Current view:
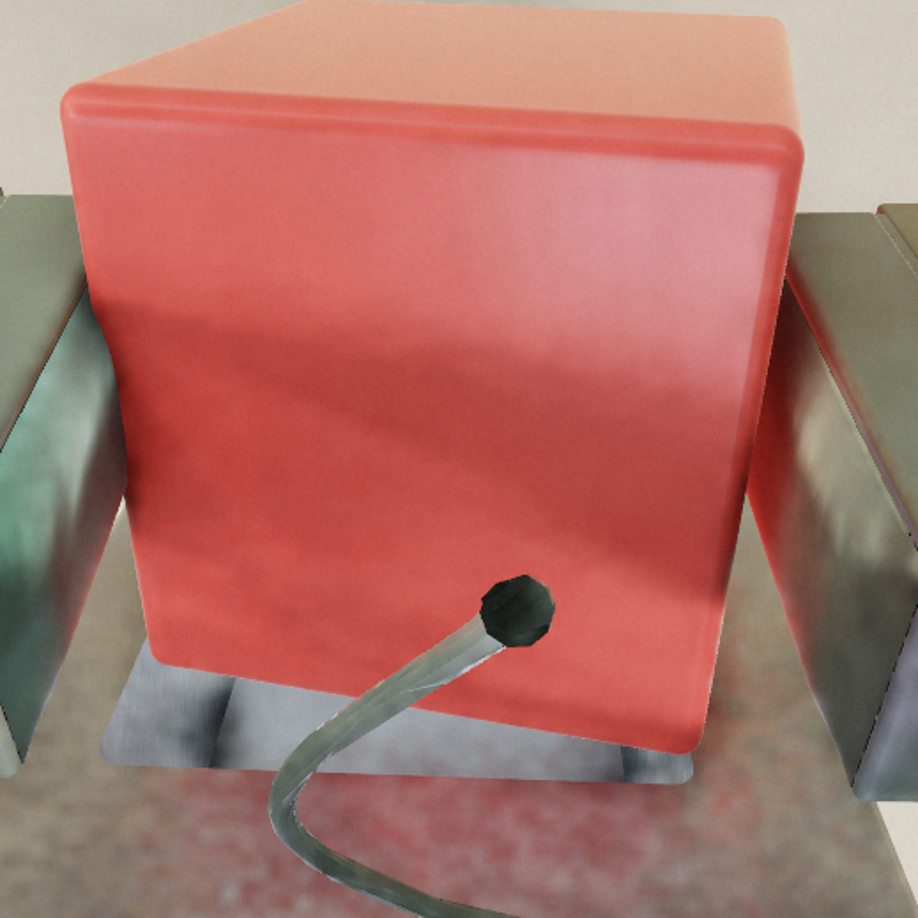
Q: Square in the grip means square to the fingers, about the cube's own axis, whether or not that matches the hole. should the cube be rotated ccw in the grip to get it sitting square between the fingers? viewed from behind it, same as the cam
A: yes
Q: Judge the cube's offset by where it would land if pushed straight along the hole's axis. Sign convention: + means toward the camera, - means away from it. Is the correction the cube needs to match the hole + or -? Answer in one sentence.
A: The correction is +.
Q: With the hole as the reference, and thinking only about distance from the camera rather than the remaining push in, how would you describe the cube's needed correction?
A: Closer to the camera
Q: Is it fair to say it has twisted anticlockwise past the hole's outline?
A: No
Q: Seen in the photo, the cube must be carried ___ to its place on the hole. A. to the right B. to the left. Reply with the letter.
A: B
